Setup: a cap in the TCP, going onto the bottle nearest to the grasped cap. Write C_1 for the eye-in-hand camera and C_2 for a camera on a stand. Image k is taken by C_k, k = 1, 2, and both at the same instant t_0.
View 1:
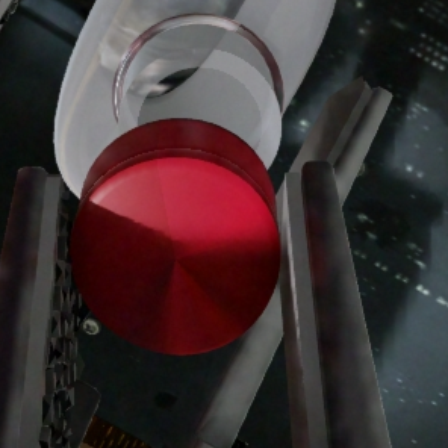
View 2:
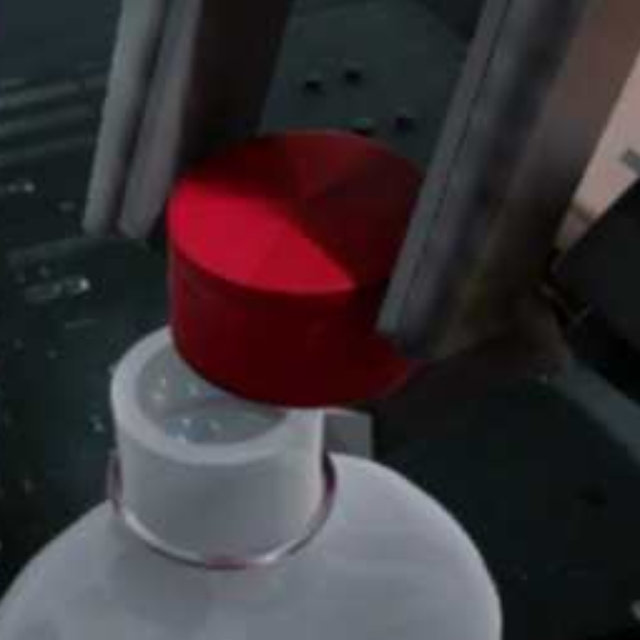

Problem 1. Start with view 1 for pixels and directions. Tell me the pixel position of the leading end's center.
(178, 213)

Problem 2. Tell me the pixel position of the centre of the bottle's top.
(199, 127)

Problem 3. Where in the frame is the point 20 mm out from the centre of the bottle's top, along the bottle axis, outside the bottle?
(201, 170)

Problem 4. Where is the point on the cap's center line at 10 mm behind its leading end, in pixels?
(177, 238)

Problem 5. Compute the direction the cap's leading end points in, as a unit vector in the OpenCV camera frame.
[0.06, -0.27, 0.96]

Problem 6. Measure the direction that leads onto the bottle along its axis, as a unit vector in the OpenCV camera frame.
[0.04, -0.27, 0.96]

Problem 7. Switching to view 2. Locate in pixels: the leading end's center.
(296, 317)

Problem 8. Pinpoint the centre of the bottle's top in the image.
(214, 386)

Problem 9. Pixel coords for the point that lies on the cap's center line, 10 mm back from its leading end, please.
(299, 255)

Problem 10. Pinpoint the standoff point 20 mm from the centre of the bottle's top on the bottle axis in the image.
(207, 261)

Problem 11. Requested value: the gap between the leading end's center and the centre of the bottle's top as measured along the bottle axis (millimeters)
3 mm

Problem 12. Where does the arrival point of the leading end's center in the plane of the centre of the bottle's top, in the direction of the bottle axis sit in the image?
(296, 336)

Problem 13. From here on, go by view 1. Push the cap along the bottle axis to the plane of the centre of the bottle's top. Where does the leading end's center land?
(178, 205)

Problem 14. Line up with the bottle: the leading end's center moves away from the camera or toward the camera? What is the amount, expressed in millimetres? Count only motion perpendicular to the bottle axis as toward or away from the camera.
toward, 13 mm

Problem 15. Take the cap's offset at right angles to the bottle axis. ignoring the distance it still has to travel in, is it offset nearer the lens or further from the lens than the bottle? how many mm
further from the lens, 13 mm

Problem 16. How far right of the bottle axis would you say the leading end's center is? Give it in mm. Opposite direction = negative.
-3

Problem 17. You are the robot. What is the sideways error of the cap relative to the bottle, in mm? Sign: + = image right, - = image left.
-3 mm
